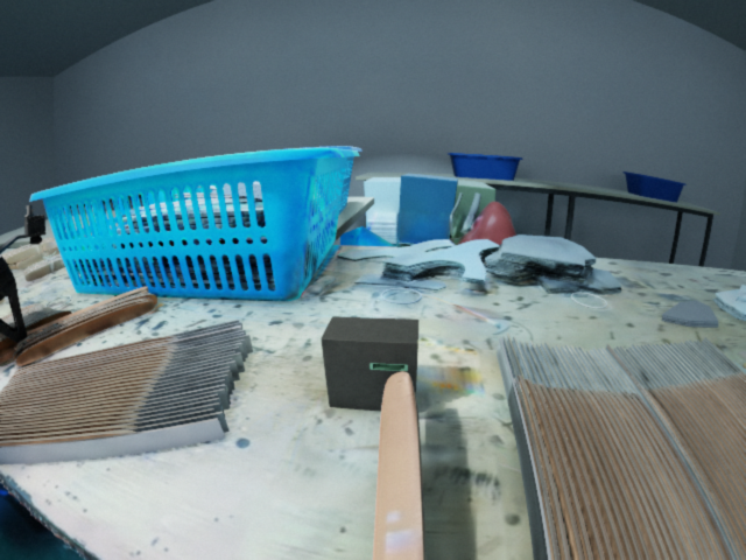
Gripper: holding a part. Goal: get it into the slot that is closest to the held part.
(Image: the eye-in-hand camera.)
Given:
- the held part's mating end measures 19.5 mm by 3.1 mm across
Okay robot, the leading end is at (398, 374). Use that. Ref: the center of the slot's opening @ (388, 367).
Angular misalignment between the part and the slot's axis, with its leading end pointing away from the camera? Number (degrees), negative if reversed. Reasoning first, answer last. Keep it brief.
If it were straight, the part would be seen about 36° from end-on
It's seen about 40° from end-on
Its rear end leans 40 - 36 = 4° further from the camera, so its leading end points nearer to the camera
Answer: -4

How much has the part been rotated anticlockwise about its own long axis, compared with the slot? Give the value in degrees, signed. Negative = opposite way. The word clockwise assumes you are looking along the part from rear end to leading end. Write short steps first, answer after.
Across its leading end, its midline runs from (390, 376) to (406, 371)
Matched to the slot, that would run from (390, 374) to (407, 374)
So it's rolled about 22° anticlockwise
Answer: 22

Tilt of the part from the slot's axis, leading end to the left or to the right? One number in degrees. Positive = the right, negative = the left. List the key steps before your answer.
Leading end at (398, 374)
50 mm back along its center line: (399, 435)
If it were straight, that would be at (391, 430)
The difference has a component of 9.2 px to the right
At about 1.96 px/mm, that's 9.2 / 1.96 = 4.7 mm
Its rear end leans asin(4.7 / 50) = 5° that way, so its leading end points to the left
Answer: -5

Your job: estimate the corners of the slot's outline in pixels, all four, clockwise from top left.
(372, 363), (404, 365), (404, 370), (373, 369)

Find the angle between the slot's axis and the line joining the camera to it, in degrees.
35

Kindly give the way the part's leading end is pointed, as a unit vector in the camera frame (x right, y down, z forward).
[0.05, -0.42, 0.91]

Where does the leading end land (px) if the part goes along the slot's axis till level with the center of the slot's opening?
(399, 367)
